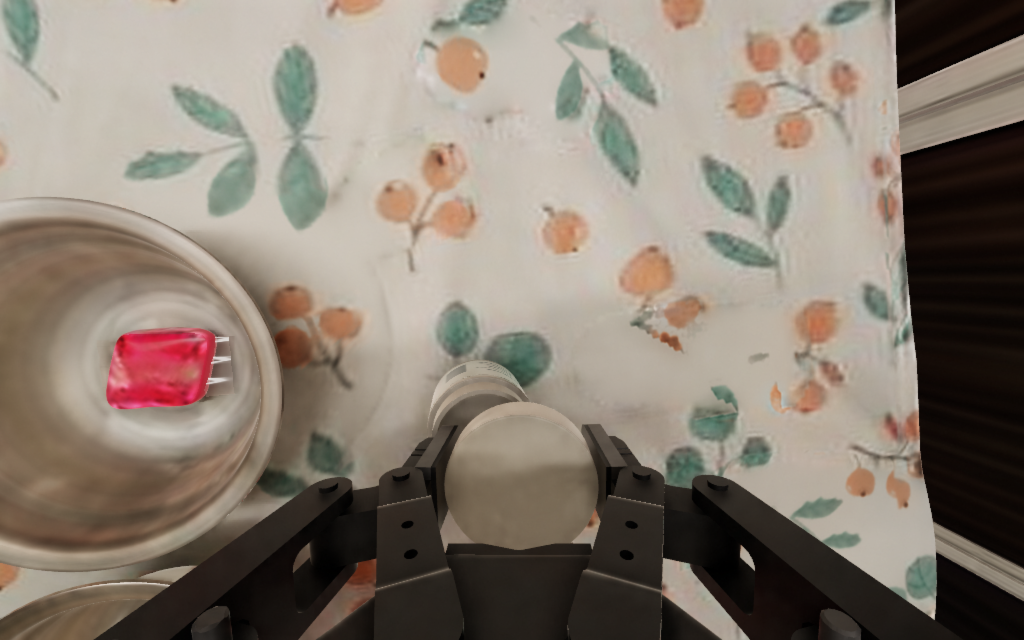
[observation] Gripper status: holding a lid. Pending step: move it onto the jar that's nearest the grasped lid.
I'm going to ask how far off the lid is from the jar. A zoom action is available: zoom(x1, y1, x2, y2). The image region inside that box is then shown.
zoom(410, 300, 680, 570)
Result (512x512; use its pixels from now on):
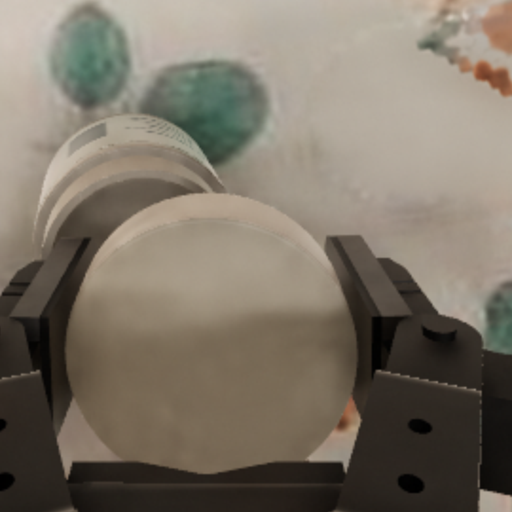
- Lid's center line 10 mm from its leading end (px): (210,351)
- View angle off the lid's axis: 28.8°
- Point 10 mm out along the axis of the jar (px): (144,287)
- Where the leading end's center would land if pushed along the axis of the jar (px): (195,277)
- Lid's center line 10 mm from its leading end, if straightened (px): (220,349)
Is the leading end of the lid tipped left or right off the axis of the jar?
Right
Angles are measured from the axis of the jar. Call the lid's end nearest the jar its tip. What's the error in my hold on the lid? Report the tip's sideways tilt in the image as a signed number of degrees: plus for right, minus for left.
10.2°
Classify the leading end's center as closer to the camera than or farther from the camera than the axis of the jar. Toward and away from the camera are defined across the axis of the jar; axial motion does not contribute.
Farther
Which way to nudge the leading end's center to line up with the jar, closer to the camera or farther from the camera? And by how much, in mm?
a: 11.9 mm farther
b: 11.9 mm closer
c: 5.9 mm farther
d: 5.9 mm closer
d
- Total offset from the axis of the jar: 12.3 mm
